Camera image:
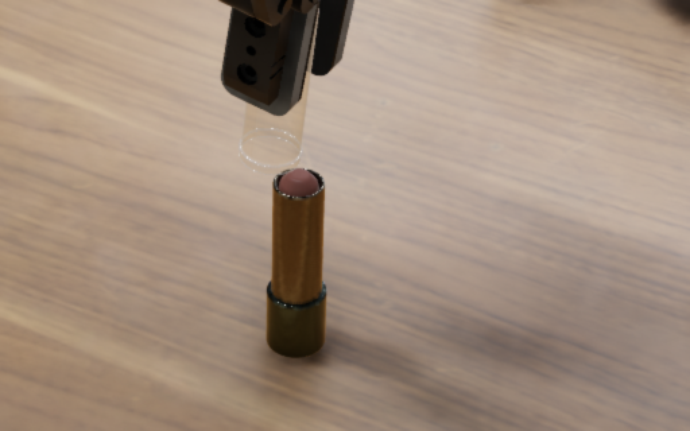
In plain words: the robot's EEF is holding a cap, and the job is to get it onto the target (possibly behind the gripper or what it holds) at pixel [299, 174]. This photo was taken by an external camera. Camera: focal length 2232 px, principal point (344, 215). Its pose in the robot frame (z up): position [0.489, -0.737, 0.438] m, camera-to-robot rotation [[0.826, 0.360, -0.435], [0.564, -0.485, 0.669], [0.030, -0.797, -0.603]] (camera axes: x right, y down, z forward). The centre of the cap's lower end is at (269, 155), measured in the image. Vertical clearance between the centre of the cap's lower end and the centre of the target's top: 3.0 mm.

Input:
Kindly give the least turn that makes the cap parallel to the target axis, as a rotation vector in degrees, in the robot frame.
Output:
[1, -5, 0]

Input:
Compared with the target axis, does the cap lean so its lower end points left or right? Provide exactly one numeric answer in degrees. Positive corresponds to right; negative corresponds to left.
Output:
-5

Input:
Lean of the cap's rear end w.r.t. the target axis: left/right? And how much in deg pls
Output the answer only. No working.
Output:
Right, 5 degrees

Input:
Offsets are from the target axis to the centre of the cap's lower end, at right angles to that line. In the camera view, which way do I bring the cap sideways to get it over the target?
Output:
To the right

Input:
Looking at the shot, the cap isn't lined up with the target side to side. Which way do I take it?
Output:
Right

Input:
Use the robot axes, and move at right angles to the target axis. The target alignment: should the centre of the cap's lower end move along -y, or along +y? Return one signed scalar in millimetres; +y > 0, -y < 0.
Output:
1

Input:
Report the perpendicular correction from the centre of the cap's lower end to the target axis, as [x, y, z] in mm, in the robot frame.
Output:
[9.5, 1.2, 0.0]

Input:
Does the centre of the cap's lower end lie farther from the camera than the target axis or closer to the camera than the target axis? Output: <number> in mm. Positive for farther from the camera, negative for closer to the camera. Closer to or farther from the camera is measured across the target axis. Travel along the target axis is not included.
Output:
5

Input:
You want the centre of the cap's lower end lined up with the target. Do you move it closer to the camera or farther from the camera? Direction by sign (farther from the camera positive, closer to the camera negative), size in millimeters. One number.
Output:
-5

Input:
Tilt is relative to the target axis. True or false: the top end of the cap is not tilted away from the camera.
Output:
True

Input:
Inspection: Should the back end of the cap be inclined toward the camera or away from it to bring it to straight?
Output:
The back end should be inclined 2° away from the camera.

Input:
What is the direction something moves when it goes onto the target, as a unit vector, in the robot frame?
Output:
[0.00, 0.00, -1.00]

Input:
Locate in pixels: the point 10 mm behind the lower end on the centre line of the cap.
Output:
(273, 128)

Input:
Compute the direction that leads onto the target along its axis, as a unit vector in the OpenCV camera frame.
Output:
[-0.03, 0.80, 0.60]

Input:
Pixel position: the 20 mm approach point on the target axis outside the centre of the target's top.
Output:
(300, 116)

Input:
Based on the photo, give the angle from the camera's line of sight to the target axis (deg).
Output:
54 degrees

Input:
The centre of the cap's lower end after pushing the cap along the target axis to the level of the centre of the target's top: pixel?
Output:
(269, 164)

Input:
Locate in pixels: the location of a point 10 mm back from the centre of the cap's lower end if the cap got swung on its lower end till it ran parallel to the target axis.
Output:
(270, 127)
